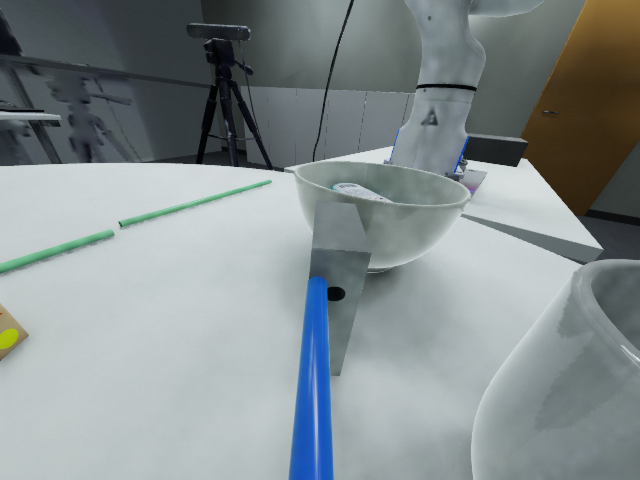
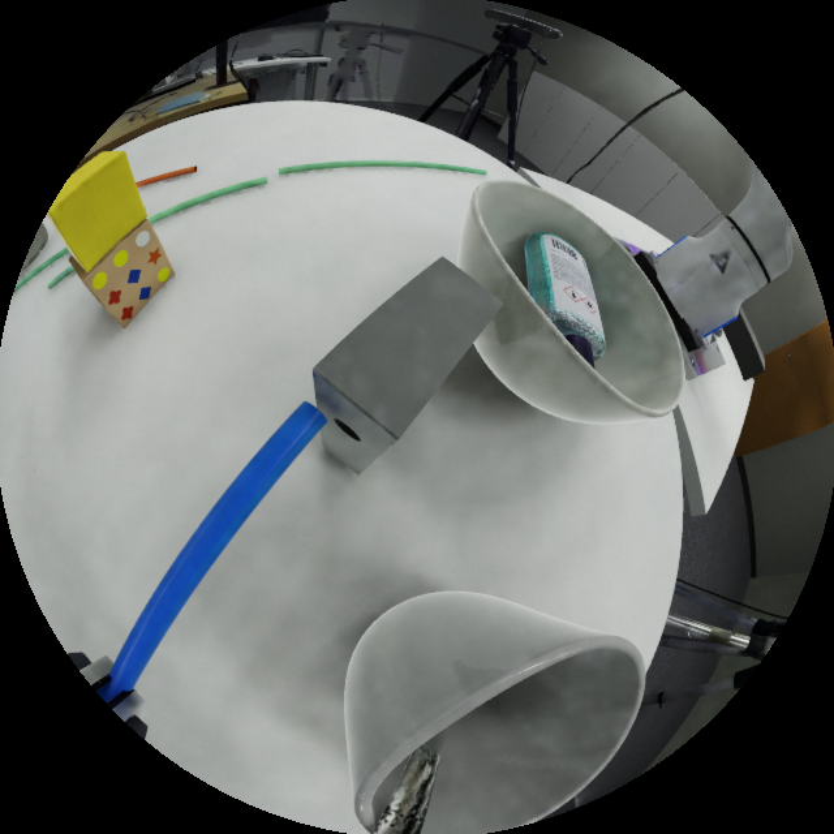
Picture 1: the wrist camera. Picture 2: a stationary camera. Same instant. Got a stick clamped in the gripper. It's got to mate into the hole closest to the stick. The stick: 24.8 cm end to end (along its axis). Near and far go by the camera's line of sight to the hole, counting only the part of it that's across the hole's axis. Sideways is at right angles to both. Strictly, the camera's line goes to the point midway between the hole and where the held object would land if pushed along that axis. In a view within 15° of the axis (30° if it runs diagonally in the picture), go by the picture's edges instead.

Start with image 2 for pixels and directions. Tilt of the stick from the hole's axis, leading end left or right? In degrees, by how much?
1° right
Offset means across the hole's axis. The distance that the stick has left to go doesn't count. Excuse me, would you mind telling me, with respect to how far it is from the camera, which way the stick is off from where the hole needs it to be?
Too near the camera
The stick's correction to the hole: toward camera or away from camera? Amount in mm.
Away from camera, 6 mm.
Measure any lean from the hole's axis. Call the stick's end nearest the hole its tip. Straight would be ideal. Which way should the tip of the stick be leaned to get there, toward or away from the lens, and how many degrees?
Toward the lens, 3°
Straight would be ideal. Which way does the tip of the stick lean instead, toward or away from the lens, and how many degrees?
Away from the lens, 3°
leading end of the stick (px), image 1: [316, 283]
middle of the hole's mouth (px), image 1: [334, 294]
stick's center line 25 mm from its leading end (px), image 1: [314, 336]
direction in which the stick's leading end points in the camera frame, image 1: [0.02, -0.45, 0.89]
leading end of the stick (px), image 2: [315, 411]
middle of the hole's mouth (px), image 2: [347, 430]
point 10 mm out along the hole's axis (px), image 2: [323, 457]
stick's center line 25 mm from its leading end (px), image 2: [248, 487]
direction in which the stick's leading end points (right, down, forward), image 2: [0.55, -0.71, 0.44]
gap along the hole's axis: 3 mm
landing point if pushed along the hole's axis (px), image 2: [324, 402]
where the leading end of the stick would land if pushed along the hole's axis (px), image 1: [317, 278]
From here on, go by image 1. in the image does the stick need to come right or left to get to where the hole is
right
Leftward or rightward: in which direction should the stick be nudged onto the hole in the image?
Rightward
